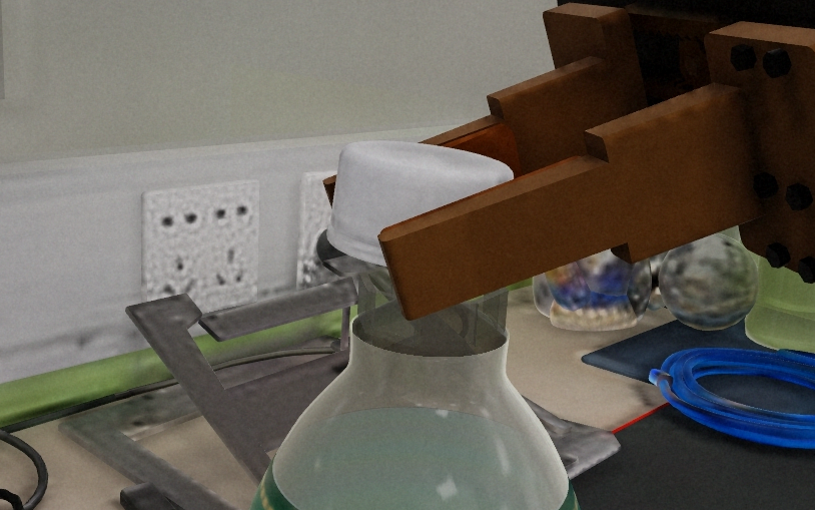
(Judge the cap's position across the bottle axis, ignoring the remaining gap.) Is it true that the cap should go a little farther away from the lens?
No

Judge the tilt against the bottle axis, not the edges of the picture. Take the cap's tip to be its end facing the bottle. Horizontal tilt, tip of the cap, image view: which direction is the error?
Left

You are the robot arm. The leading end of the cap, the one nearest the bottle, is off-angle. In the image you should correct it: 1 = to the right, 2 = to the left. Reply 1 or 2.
1

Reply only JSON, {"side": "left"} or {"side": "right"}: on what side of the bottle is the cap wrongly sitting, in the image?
{"side": "left"}

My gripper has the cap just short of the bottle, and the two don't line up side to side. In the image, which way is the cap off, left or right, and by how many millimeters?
Left, 3.3 mm
